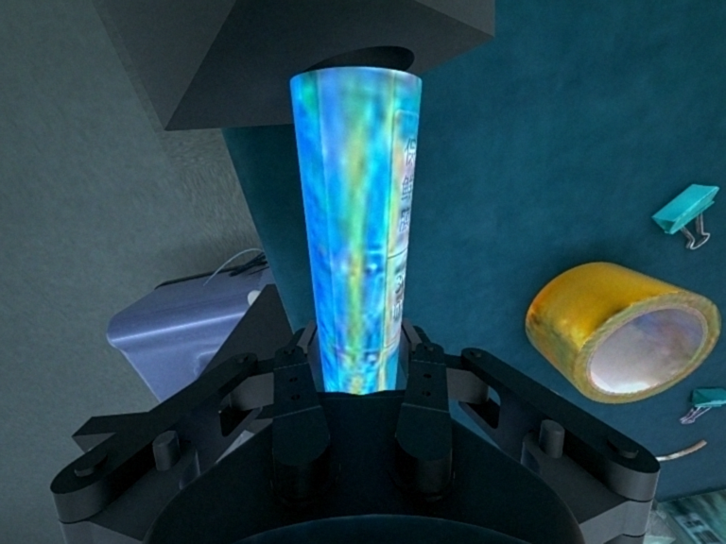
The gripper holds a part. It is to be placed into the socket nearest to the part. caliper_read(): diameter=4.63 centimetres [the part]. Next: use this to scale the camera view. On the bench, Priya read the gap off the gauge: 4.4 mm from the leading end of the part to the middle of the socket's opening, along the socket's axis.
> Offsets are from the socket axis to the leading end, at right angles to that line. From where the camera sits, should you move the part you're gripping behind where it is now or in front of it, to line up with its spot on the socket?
Behind
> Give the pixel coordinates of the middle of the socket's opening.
(352, 77)
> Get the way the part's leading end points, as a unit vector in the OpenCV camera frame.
[0.00, -0.89, -0.46]
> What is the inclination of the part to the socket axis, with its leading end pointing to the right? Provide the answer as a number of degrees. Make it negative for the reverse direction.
12
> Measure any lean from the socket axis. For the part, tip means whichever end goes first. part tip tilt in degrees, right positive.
12
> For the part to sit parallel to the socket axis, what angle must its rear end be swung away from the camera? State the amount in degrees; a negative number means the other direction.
-3
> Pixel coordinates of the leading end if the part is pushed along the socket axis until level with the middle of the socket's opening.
(353, 68)
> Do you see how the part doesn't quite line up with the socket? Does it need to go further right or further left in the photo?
It needs to go further left.
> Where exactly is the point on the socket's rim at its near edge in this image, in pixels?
(347, 51)
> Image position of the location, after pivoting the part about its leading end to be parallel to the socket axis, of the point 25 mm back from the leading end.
(369, 158)
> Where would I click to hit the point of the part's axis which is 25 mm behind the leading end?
(357, 159)
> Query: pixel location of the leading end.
(356, 83)
